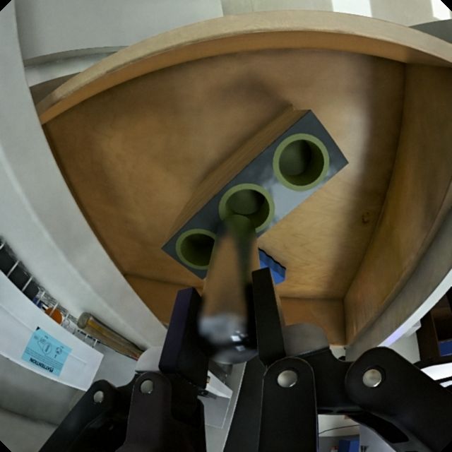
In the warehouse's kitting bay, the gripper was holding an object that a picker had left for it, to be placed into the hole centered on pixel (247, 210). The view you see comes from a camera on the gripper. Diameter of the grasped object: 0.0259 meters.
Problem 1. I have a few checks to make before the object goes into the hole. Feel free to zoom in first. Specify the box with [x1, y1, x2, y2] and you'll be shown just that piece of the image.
[100, 140, 350, 390]
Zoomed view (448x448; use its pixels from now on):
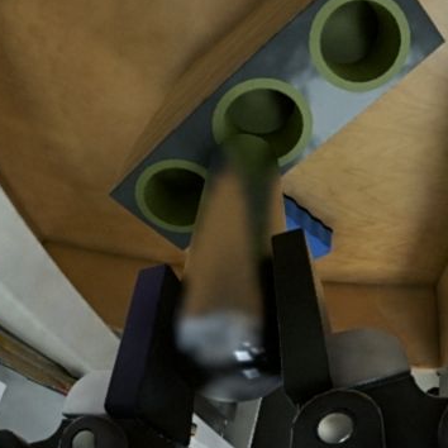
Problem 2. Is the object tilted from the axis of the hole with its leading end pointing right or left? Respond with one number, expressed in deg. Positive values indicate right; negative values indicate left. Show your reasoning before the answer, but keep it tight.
Leading end at [244, 164]
50 mm back along its center line: [239, 246]
If it were straight, that would be at [244, 258]
The difference has a component of 4.7 px left
At about 3.72 px/mm, that's 4.7 / 3.72 = 1.3 mm
Its tail end leans asin(1.3 / 50) = 1° that way, so its leading end points right
Answer: 1
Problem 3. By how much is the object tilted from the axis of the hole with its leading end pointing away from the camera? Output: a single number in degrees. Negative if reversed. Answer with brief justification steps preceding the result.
If it were straight, the object would be seen about 31° from end-on
It's seen about 26° from end-on
Its tail end leans 31 - 26 = 5° towards the camera, so its leading end points away from the camera
Answer: 5
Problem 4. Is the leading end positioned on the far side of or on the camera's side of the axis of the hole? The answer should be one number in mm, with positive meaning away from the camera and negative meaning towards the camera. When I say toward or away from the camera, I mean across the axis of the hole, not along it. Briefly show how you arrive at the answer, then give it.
Leading end at [244, 164], hole at [263, 126]
Gap along the axis ≈ 1.5 mm
Pushed straight in, it lands at [244, 162]
Its miss has a component of 34.7 px away from the camera
Scale that way ≈ 2.37 px/mm
Offset = 34.7 / 2.37 = 14.6 mm
Answer: 14.6
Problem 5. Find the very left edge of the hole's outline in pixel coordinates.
[222, 128]
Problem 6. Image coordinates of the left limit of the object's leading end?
[210, 165]
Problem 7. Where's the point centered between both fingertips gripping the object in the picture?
[234, 278]
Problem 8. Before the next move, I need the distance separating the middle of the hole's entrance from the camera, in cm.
14.0 cm
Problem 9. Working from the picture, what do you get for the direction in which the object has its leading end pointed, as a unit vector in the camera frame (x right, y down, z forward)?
[0.07, -0.42, 0.91]
